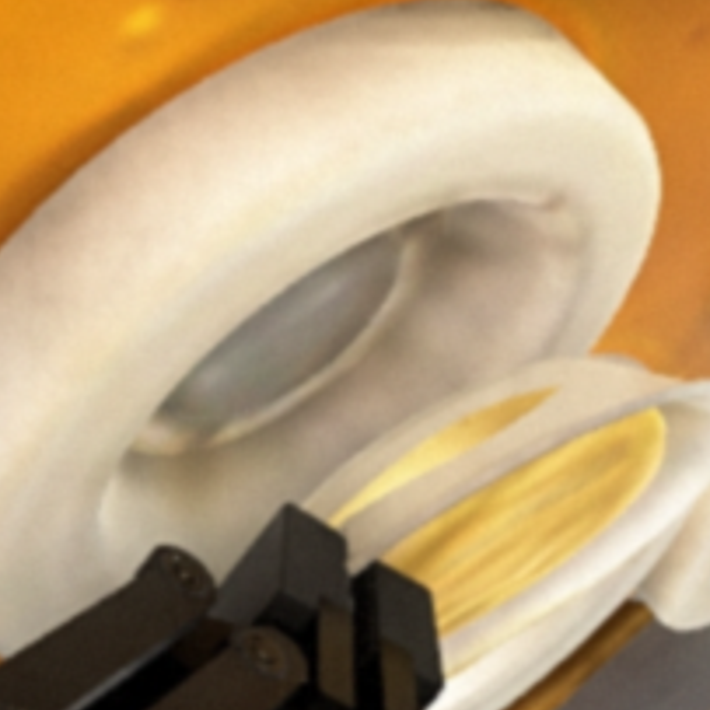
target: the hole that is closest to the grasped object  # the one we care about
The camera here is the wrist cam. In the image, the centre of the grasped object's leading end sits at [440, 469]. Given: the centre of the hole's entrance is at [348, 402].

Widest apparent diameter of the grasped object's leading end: 396 px
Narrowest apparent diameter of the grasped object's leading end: 116 px
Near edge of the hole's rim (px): [270, 301]
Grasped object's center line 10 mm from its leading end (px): [480, 538]
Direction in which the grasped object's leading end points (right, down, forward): [-0.49, -0.73, 0.48]
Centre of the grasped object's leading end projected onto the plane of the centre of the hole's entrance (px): [384, 394]
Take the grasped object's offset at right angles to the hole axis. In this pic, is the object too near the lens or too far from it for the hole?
Too far
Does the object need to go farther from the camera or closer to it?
Closer to the camera, by 5.1 mm.
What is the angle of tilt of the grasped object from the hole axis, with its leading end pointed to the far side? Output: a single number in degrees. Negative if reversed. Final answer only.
-3
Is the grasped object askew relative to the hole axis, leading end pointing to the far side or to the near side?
Near side
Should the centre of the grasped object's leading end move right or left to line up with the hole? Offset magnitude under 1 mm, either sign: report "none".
Left
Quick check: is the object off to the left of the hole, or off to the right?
It's off to the right.
